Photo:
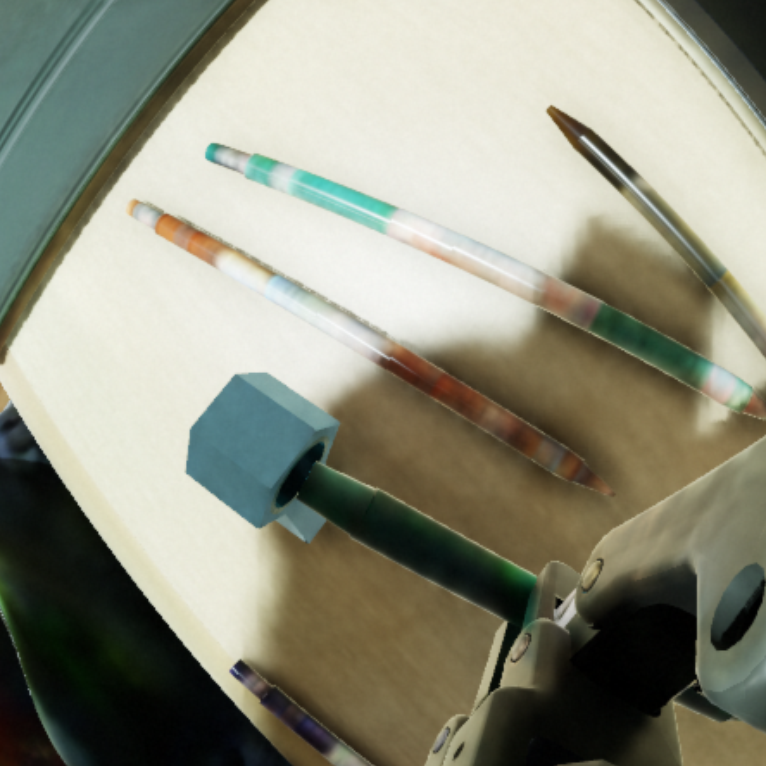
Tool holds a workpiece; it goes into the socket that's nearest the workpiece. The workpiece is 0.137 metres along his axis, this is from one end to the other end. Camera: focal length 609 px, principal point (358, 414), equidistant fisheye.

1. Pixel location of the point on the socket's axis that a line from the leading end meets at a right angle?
(307, 480)
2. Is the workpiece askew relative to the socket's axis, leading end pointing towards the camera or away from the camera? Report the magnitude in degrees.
13° towards
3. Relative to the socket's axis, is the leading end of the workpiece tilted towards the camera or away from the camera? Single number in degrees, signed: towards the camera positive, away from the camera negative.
13
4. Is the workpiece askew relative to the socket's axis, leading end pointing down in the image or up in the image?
Down
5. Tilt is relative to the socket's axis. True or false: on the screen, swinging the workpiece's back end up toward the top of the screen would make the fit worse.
True
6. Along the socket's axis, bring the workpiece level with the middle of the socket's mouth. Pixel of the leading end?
(298, 474)
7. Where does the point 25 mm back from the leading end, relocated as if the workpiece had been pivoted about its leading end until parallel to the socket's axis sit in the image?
(405, 549)
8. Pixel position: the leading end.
(305, 479)
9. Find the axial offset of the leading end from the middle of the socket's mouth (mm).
1.8
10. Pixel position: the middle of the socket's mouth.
(300, 475)
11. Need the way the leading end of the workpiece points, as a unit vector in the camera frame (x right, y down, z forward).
[-0.87, -0.50, -0.02]
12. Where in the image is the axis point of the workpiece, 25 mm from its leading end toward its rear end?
(409, 538)
